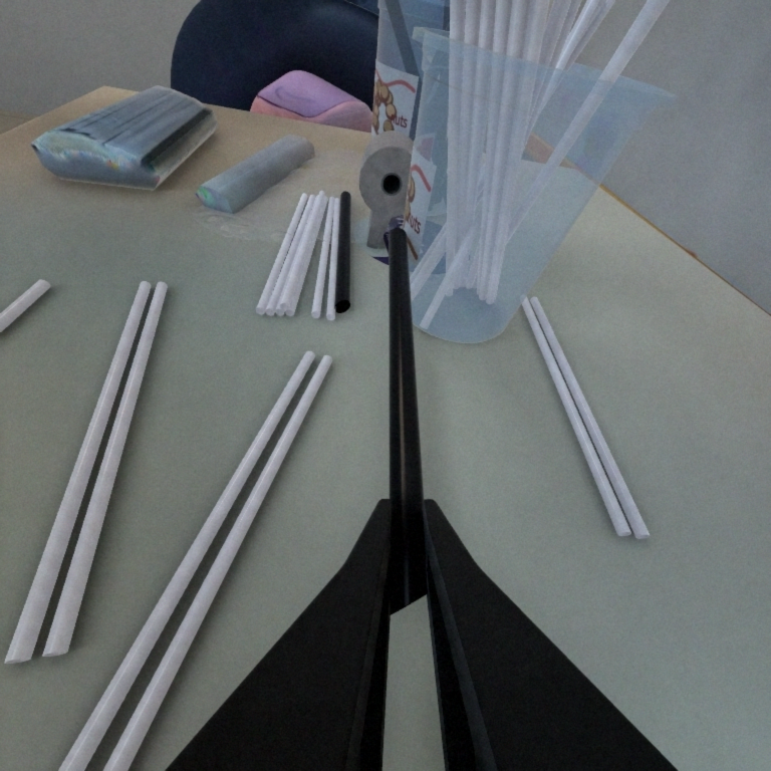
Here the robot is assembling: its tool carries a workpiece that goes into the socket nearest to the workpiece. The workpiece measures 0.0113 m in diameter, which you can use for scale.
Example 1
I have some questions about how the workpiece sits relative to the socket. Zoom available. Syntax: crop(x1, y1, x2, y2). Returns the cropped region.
crop(310, 130, 460, 280)
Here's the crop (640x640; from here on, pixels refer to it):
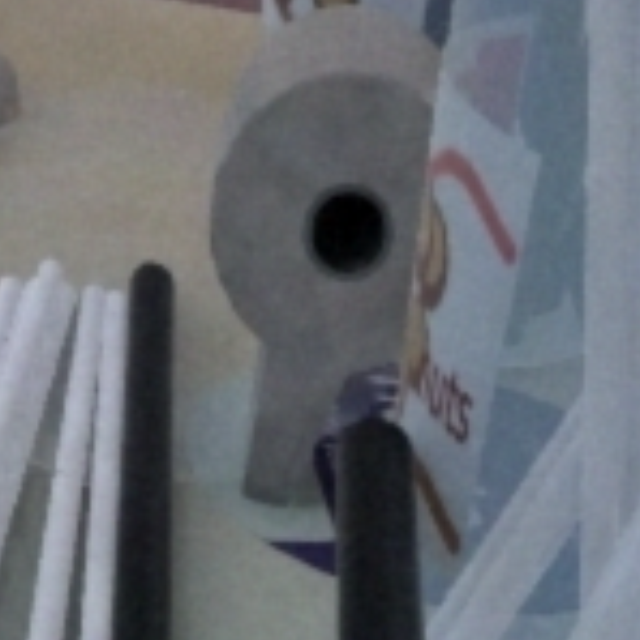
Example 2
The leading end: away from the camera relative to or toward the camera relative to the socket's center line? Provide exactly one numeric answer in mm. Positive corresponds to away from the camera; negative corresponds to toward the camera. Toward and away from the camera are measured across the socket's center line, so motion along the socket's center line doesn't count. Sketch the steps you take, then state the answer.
Leading end at [374, 455], socket at [348, 233]
Gap along the axis ≈ 93.3 mm
Pushed straight in, it lands at [365, 231]
Its miss has a component of 1.1 px toward the camera
Scale that way ≈ 5.73 px/mm
Offset = 1.1 / 5.73 = 0.2 mm
So: -0.2
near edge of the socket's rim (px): [346, 192]
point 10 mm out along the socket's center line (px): [348, 252]
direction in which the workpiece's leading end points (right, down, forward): [0.01, -0.77, 0.64]
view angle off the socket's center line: 18°
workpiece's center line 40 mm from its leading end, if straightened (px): [380, 595]
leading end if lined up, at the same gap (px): [352, 457]
